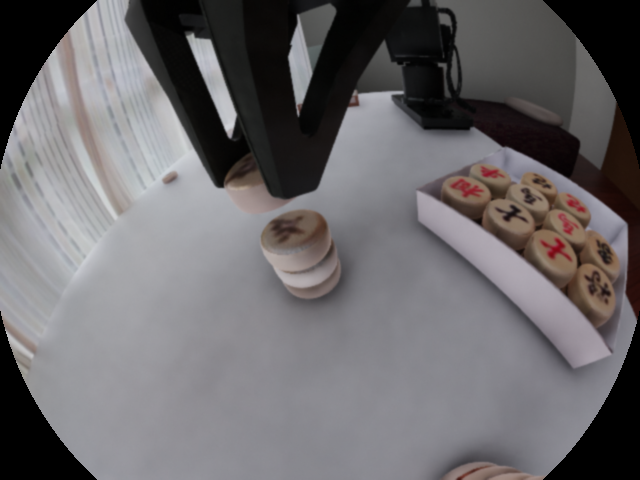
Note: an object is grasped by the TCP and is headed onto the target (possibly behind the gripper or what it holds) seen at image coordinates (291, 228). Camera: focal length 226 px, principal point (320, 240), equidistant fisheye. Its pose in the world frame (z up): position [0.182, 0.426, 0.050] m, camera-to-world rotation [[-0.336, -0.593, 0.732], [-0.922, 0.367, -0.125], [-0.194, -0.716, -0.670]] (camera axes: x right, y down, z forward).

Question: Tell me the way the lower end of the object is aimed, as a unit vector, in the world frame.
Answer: [0.07, -0.12, -0.99]
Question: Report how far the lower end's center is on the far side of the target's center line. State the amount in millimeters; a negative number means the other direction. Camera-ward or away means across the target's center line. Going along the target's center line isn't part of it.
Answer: -1.5
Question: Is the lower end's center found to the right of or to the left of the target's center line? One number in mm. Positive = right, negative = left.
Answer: -0.9
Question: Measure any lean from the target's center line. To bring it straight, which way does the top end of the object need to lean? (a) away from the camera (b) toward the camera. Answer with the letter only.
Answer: a
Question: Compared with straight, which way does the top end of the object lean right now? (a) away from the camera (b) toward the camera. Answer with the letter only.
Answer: b
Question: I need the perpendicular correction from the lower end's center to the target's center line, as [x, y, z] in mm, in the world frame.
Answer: [1.4, -0.9, 0.0]
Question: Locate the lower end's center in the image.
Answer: (274, 186)
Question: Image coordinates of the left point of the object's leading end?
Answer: (237, 205)
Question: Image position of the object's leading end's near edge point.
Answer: (282, 209)
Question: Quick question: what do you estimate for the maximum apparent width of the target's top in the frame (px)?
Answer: 70 px
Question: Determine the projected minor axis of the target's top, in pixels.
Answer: 42 px
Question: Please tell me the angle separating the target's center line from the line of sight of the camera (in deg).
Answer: 53°
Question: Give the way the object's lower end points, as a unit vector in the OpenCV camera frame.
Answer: [0.28, 0.62, 0.73]
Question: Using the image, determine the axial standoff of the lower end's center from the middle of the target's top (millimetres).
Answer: 18.9 mm
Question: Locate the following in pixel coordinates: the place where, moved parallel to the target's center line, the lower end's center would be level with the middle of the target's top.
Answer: (290, 231)
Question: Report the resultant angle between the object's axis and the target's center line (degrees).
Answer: 8°
